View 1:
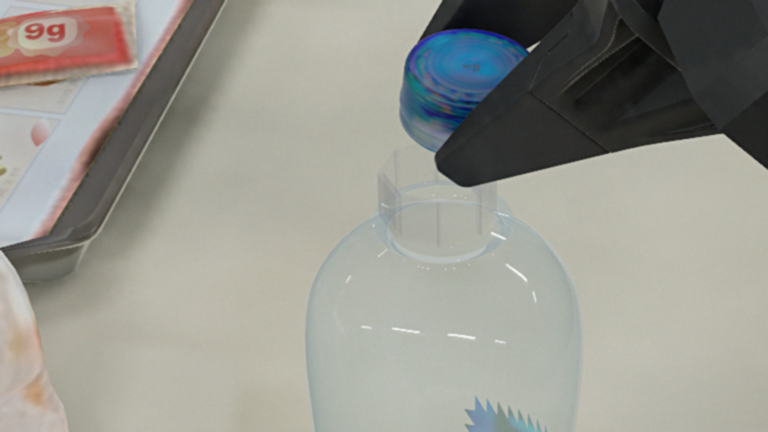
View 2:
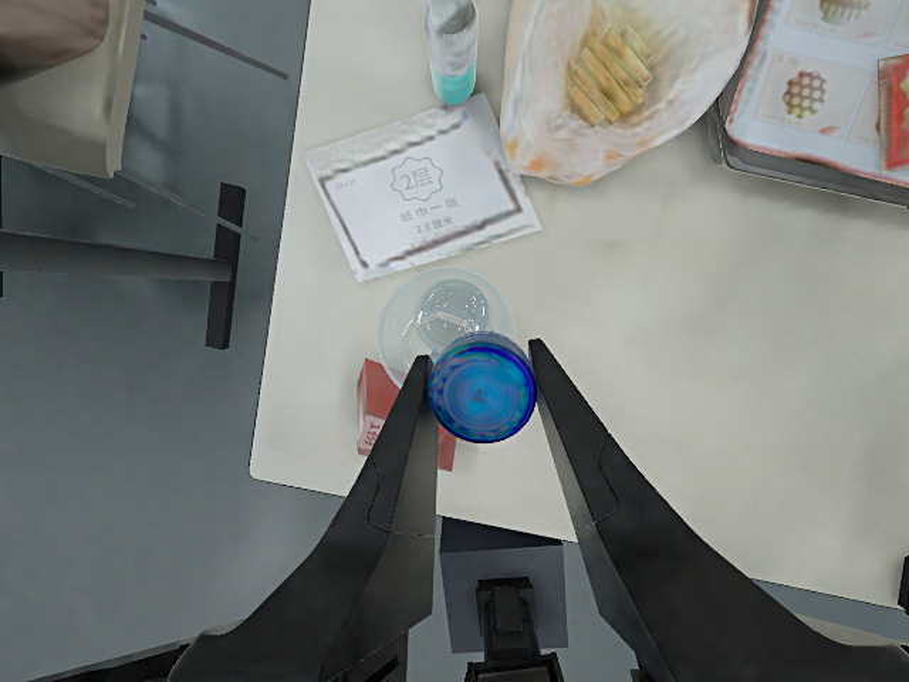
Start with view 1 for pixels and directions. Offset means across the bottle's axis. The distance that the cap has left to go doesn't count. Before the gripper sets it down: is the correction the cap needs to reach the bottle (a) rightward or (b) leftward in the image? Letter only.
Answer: b

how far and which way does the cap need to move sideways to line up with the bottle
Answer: 7 mm left

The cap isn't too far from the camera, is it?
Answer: Yes, it is.

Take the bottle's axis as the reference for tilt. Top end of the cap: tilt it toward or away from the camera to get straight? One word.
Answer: away

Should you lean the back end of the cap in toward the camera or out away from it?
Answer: away

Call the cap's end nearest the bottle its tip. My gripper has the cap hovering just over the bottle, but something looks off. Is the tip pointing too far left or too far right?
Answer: Too far left.

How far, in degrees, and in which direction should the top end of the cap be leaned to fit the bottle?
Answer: 5° to the left
